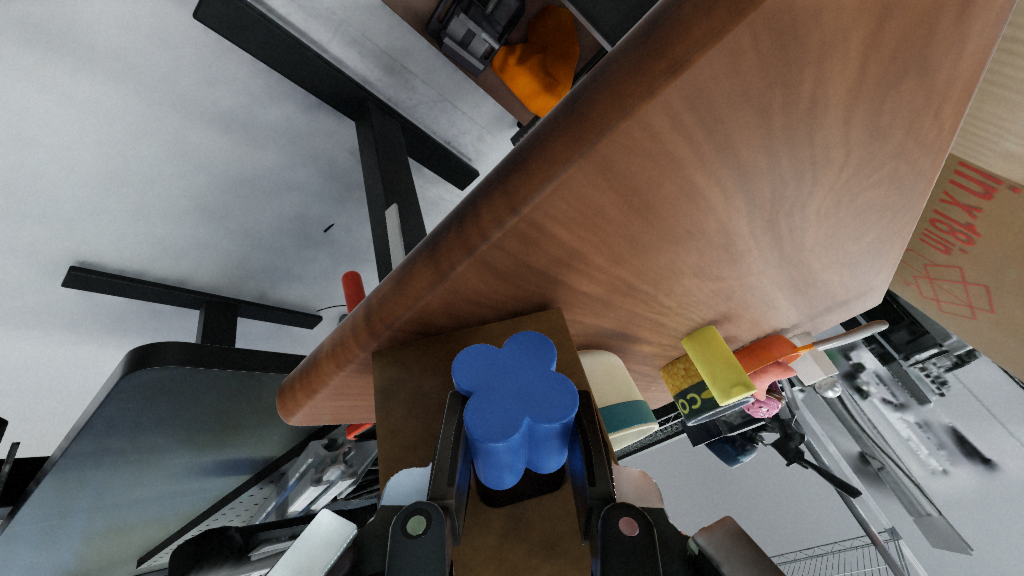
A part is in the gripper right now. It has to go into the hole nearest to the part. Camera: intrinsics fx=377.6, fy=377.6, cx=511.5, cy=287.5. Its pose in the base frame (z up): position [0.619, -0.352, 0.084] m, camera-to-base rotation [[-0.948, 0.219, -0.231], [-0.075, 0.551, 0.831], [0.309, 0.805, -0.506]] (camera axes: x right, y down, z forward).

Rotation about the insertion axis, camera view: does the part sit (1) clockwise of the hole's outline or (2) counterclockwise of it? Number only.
2
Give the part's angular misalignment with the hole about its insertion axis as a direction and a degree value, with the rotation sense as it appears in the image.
anticlockwise 4 deg
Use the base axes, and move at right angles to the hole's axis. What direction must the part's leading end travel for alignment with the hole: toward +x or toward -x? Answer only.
+x
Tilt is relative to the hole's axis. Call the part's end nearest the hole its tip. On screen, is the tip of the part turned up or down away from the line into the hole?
down
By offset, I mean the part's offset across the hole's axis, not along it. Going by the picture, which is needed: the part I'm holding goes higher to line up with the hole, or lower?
lower
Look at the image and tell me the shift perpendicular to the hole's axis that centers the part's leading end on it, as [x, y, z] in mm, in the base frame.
[0.7, 0.1, 1.8]
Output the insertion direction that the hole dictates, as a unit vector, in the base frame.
[-0.10, 1.00, 0.00]
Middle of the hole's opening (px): [514, 444]
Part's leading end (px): [514, 434]
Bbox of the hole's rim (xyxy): [457, 384, 578, 515]
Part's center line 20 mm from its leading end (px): [513, 410]
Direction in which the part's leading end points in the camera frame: [0.02, 0.70, 0.71]
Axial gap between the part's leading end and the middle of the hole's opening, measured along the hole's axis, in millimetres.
Unclear from nearly end-on: about 5 to 22 mm. A side view would settle it.
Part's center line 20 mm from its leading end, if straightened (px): [514, 423]
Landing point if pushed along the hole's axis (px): [514, 439]
